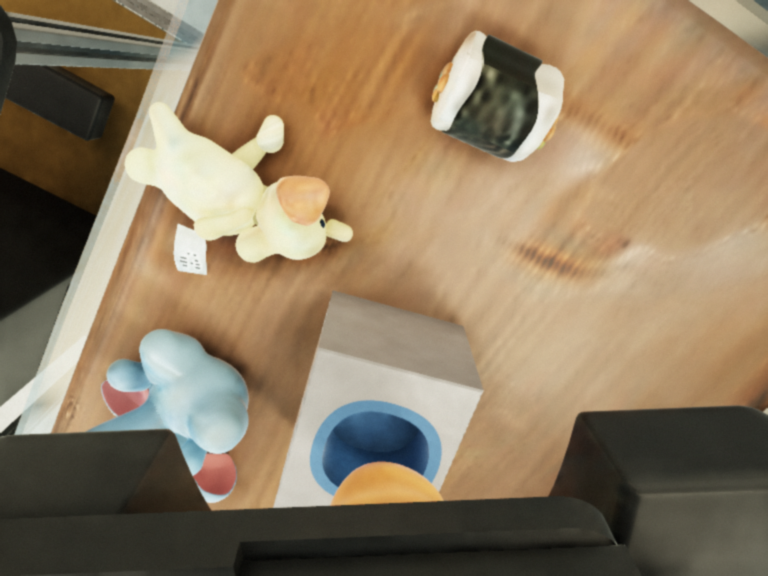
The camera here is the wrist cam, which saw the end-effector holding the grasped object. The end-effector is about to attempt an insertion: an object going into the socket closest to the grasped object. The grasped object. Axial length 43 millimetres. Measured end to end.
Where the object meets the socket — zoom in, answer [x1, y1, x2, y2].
[260, 316, 520, 576]
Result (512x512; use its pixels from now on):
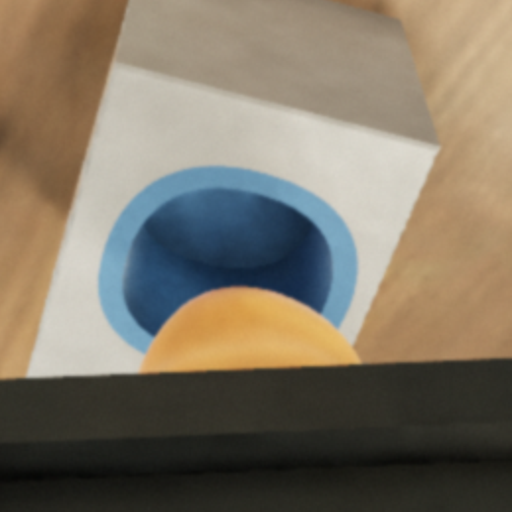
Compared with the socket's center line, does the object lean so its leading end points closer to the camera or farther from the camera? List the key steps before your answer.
Leading end at [248, 391]
10 mm back along its center line: [248, 431]
If it were straight, that would be at [248, 443]
The difference has a component of 11.3 px closer to the camera
At about 4.88 px/mm, that's 11.3 / 4.88 = 2.3 mm
Its rear end leans asin(2.3 / 10) = 13° that way, so its leading end points farther from the camera
=> farther
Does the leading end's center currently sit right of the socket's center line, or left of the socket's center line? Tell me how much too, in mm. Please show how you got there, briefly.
Leading end at [248, 391], socket at [227, 277]
Gap along the axis ≈ 27.0 mm
Pushed straight in, it lands at [248, 276]
Its miss has a component of 20.5 px right
Scale that way ≈ 5.38 px/mm
Offset = 20.5 / 5.38 = 3.8 mm
=> right, 3.8 mm
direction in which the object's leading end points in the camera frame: [0.00, -0.16, 0.99]
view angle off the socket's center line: 41°
